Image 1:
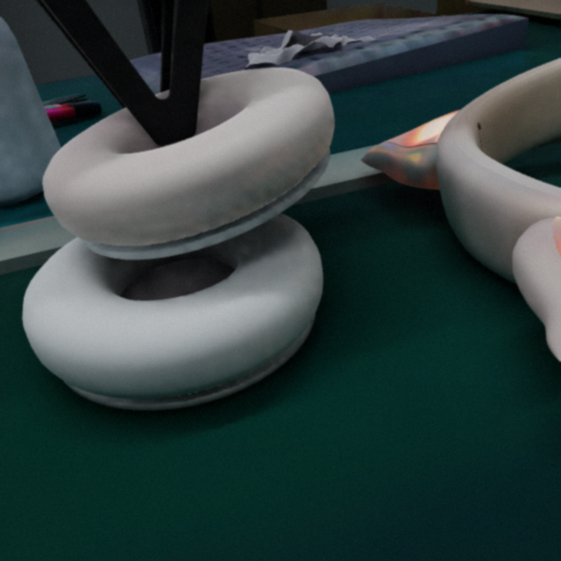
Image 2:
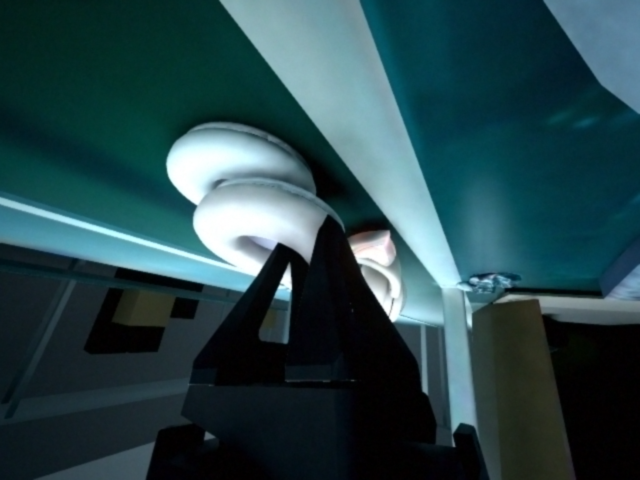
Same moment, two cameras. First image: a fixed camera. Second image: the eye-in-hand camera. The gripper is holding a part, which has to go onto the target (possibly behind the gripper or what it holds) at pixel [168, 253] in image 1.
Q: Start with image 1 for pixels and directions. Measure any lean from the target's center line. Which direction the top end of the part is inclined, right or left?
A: It is inclined to the left.
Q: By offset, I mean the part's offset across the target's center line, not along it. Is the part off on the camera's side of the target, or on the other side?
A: the other side
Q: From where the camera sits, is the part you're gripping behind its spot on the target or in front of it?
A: Behind
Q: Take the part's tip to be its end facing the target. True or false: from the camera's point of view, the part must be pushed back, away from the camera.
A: False
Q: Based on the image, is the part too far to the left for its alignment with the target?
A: No
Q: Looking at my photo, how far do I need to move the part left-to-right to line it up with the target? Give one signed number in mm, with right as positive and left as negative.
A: -16.3 mm
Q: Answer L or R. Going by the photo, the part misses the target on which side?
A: R
